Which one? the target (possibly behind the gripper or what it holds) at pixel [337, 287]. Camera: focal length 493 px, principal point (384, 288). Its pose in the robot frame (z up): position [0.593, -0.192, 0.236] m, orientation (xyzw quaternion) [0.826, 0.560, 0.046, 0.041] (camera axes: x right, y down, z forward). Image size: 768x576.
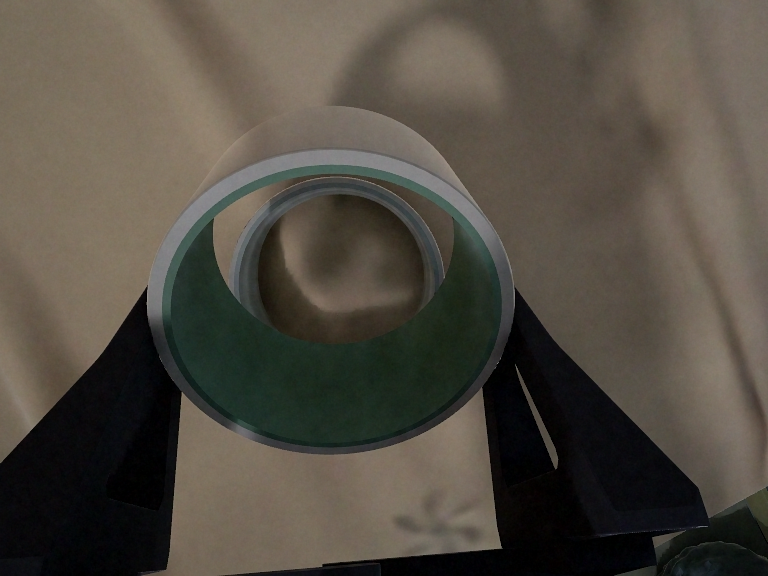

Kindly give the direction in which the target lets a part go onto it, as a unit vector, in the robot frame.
[0.00, 0.00, -1.00]
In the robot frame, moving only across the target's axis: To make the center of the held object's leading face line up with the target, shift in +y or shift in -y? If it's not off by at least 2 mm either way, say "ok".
-y
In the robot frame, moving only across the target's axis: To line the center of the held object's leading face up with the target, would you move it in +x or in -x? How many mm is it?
15 mm +x
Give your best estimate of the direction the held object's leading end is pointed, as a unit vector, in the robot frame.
[-0.39, 0.09, -0.92]
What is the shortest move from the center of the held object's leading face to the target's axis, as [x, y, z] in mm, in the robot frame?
[14.7, -8.0, 0.0]
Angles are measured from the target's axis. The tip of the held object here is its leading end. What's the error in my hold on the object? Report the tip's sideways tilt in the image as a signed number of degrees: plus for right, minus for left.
-4°
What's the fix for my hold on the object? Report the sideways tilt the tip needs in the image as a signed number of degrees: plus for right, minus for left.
4°
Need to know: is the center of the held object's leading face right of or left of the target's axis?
Right
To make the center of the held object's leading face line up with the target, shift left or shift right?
Left
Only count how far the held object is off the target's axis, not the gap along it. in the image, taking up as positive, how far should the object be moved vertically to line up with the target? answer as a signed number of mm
-17 mm
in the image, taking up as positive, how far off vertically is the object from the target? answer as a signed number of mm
+17 mm
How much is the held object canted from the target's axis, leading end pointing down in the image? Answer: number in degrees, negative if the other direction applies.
-23
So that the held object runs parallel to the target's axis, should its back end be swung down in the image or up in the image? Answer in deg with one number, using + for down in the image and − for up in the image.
-23
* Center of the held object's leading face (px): (336, 247)
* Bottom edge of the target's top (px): (338, 392)
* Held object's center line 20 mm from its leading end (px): (336, 277)
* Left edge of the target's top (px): (226, 287)
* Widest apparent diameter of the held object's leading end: 275 px
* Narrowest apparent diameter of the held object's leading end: 249 px
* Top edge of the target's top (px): (335, 175)
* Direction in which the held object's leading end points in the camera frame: [-0.09, -0.50, 0.86]
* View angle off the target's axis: 8°
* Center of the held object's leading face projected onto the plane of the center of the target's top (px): (341, 244)
